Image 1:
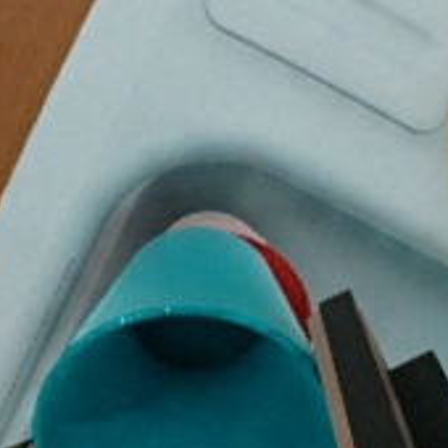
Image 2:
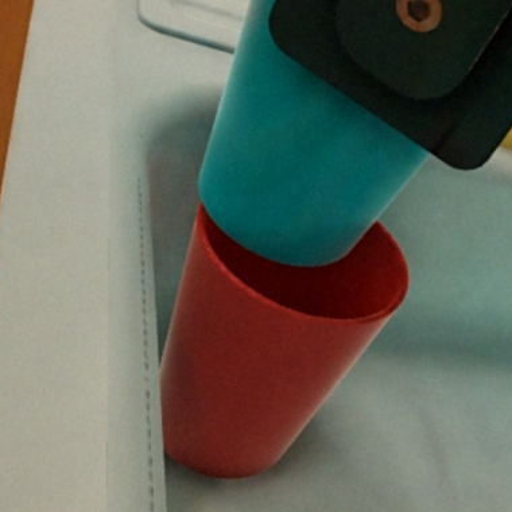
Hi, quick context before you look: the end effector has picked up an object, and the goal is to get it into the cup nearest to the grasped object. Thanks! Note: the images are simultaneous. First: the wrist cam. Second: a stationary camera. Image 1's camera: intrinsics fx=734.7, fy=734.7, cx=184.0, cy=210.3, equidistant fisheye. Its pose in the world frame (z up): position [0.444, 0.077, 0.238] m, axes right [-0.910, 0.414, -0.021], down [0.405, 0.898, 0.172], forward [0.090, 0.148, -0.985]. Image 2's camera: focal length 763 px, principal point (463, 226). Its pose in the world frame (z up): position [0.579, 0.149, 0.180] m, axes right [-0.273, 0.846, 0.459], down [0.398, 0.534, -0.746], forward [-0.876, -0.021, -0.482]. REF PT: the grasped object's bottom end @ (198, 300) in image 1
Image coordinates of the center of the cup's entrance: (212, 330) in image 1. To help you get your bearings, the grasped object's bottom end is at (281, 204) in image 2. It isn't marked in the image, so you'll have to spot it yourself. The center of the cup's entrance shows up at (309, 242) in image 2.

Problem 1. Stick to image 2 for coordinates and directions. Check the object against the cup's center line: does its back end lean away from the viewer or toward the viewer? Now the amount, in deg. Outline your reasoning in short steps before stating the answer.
Leading end at (281, 204)
20 mm back along its center line: (324, 124)
If it were straight, that would be at (321, 117)
The difference has a component of 3.9 px toward the viewer
At about 2.61 px/mm, that's 3.9 / 2.61 = 1.5 mm
Its back end leans asin(1.5 / 20) = 4° that way, so its leading end points away from the viewer
So: toward, 4°

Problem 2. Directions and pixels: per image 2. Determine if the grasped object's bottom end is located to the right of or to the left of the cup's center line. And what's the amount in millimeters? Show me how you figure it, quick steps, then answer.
Leading end at (281, 204), cup at (309, 242)
Gap along the axis ≈ 3.5 mm
Pushed straight in, it lands at (275, 218)
Its miss has a component of 41.1 px to the left
Scale that way ≈ 5.4 px/mm
Offset = 41.1 / 5.4 = 7.6 mm
So: left, 7.6 mm

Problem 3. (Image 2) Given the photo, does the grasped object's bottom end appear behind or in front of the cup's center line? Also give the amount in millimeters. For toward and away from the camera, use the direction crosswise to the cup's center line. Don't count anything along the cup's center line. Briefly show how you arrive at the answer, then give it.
Image 2: leading end at (281, 204), cup at (309, 242)
Image 1: leading end at (198, 300), cup at (212, 330)
Let g be the gap along the axis, d the offset away from image 2's camera, and s the offset to the right in image 2
s ≈ -7.6 mm
In image 2 it looks 4.1 mm out along the axis: 0.82 g + 0.58 d + 0.02 s = 4.1
In image 1 it looks -2.5 mm across the axis (right is positive): 0.81 d + 0.58 s = -2.5
Solving: g = 3.5 mm, d = 2.4 mm
So: behind, 2.4 mm
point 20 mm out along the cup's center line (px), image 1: (214, 366)
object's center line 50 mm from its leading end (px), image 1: (187, 437)
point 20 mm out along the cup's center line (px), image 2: (350, 158)
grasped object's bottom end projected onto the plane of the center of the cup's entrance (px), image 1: (198, 295)
